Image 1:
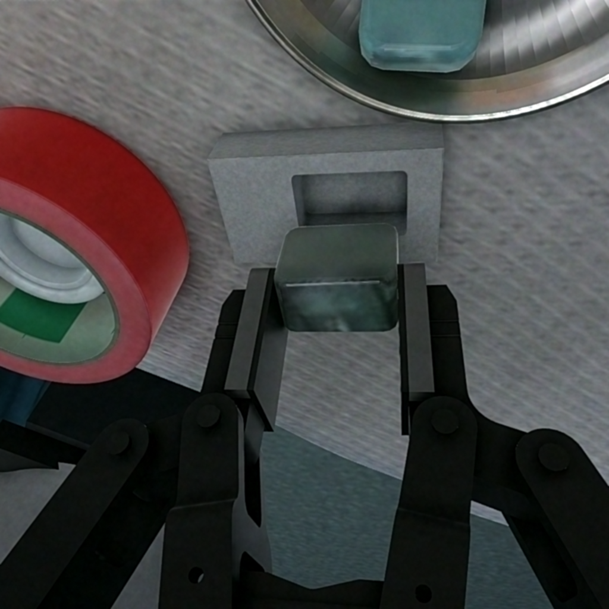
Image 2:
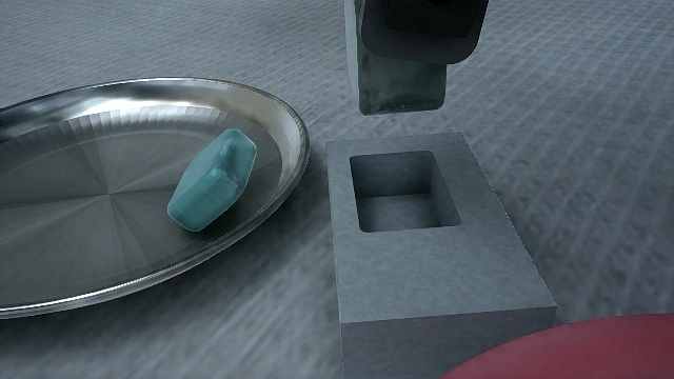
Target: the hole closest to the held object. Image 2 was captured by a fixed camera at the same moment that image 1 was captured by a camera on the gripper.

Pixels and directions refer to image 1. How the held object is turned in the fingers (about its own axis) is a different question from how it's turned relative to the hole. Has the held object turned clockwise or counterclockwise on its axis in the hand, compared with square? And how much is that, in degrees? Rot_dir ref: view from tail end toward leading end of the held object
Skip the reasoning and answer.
1 deg counterclockwise
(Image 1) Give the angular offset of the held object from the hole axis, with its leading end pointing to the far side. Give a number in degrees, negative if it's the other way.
0
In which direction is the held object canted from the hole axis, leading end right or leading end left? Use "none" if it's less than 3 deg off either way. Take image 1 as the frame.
none
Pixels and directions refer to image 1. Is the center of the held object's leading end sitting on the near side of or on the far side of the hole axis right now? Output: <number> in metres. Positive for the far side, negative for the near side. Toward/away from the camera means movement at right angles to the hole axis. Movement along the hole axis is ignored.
-0.0022
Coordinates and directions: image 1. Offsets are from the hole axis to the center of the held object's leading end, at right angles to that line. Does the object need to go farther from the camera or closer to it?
Farther from the camera, by 2.2 mm.
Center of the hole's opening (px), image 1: (350, 206)
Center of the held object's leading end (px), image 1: (343, 249)
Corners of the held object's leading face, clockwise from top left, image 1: (290, 224), (393, 220), (395, 273), (299, 275)
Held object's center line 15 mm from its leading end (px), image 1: (339, 283)
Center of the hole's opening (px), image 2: (399, 186)
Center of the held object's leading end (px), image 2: (391, 91)
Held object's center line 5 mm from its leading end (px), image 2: (391, 71)
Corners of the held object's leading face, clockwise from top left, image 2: (347, 73), (418, 67), (445, 113), (360, 120)
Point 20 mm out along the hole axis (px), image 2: (400, 117)
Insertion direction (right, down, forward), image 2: [0.05, 0.84, 0.54]
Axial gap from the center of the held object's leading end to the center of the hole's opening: 0.0266 m
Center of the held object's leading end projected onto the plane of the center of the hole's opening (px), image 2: (391, 186)
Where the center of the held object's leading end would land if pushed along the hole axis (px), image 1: (351, 200)
